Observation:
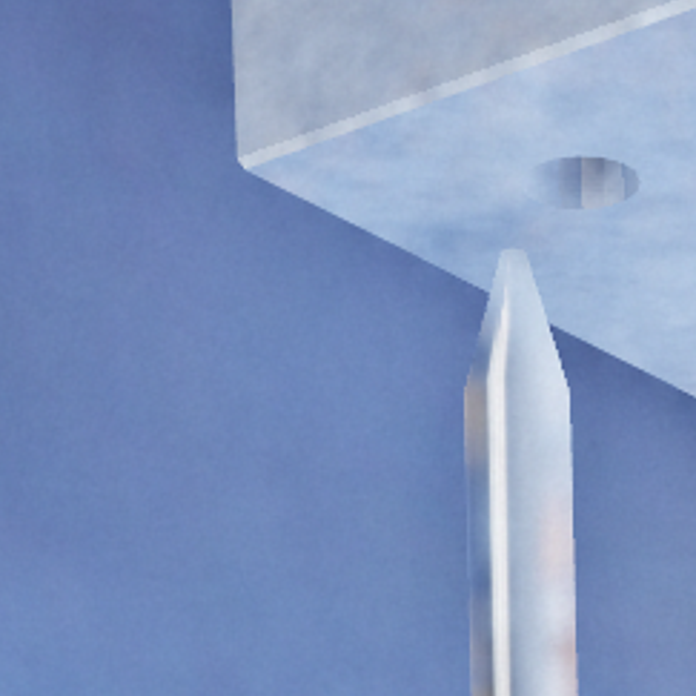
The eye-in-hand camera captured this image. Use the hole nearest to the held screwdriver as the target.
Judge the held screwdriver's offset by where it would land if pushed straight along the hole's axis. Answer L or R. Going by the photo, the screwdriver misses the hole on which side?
L

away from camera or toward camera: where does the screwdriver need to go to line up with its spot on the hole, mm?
toward camera, 3.2 mm

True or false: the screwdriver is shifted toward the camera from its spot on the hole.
False

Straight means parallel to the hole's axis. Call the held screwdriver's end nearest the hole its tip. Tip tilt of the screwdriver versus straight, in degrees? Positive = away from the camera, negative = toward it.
-2°

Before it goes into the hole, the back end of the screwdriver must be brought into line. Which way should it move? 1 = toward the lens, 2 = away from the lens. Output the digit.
1

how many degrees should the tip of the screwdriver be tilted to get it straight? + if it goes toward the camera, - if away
-2°
